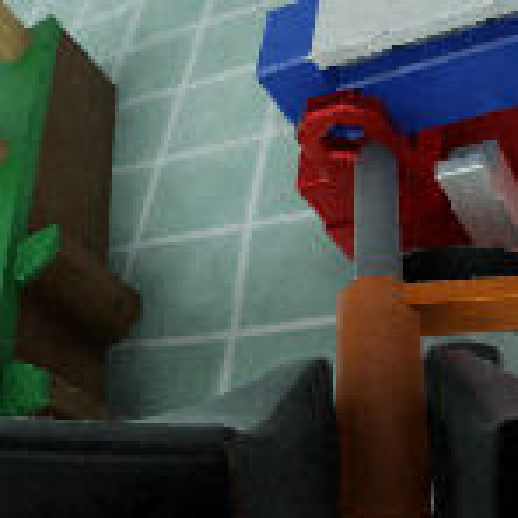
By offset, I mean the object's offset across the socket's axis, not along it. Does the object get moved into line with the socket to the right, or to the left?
left
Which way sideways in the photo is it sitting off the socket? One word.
right
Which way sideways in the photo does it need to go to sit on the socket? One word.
left
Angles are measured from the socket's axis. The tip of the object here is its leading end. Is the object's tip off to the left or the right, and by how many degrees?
The left, 3°
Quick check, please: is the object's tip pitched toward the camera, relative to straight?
No
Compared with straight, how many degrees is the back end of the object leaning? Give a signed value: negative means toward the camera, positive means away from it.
-8°
